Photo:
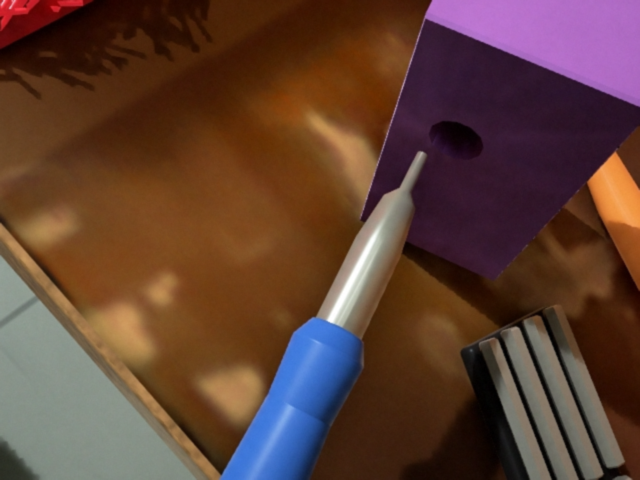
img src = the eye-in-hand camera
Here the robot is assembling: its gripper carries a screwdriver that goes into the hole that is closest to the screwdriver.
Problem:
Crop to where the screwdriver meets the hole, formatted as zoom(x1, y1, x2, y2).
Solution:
zoom(310, 50, 580, 320)
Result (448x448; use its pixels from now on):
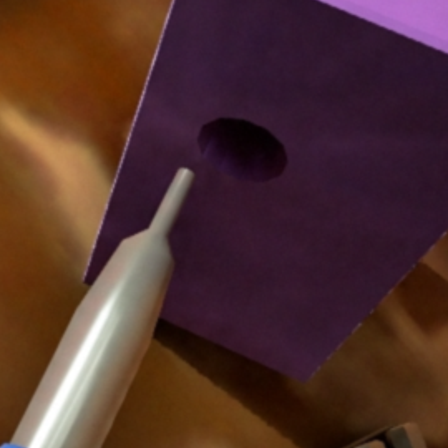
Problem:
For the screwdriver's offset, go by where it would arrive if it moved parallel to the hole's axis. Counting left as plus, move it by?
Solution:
-3.3 mm
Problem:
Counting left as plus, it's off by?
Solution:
3.3 mm
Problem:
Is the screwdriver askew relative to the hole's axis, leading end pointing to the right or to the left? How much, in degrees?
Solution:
Right, 0.5°
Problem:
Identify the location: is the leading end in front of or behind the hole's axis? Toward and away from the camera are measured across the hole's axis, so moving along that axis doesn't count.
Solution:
Behind
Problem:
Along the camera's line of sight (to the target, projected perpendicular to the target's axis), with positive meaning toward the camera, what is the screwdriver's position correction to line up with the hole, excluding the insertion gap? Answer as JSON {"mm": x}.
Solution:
{"mm": 2.7}
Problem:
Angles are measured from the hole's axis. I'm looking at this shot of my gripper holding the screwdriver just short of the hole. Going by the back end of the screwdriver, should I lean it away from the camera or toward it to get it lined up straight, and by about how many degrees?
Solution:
Toward the camera, 9.7°
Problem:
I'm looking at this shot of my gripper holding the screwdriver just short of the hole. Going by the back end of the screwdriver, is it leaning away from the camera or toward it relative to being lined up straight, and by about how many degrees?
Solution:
Away from the camera, 9.7°
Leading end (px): (187, 173)
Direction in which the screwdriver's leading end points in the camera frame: [0.44, -0.86, 0.25]
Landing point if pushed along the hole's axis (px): (196, 153)
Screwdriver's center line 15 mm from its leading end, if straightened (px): (118, 319)
